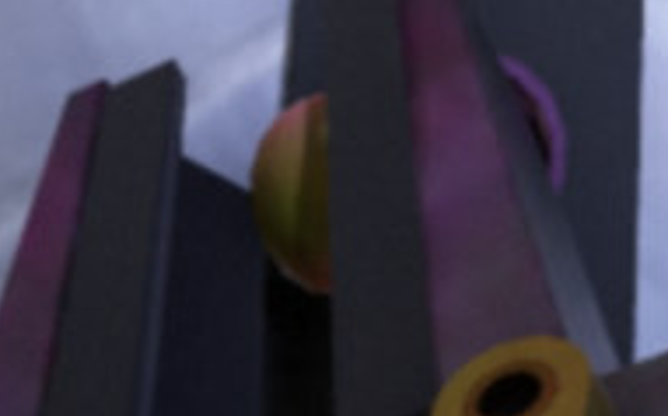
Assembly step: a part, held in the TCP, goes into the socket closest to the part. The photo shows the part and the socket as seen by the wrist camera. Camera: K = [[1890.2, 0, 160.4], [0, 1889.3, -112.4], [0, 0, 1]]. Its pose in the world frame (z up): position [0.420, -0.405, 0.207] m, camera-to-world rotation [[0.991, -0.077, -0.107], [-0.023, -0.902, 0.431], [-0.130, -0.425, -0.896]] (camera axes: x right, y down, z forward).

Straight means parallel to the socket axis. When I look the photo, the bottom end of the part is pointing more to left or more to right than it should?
right
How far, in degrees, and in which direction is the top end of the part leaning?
5° to the left
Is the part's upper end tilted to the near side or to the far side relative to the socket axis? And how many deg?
2 degrees to the near side
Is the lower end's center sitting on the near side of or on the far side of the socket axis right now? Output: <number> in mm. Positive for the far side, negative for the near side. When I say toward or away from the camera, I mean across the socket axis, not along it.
-3.7
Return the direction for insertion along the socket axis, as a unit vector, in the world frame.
[0.00, 0.00, -1.00]
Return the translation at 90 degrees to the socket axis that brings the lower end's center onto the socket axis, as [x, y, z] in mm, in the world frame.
[12.8, 3.4, 0.0]
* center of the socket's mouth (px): (463, 165)
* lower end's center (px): (339, 195)
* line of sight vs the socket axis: 17 degrees
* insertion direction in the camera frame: [0.13, 0.42, 0.90]
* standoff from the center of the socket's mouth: 3.3 mm
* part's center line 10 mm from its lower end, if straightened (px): (334, 166)
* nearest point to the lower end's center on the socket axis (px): (463, 155)
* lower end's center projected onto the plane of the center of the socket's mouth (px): (340, 204)
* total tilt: 5 degrees
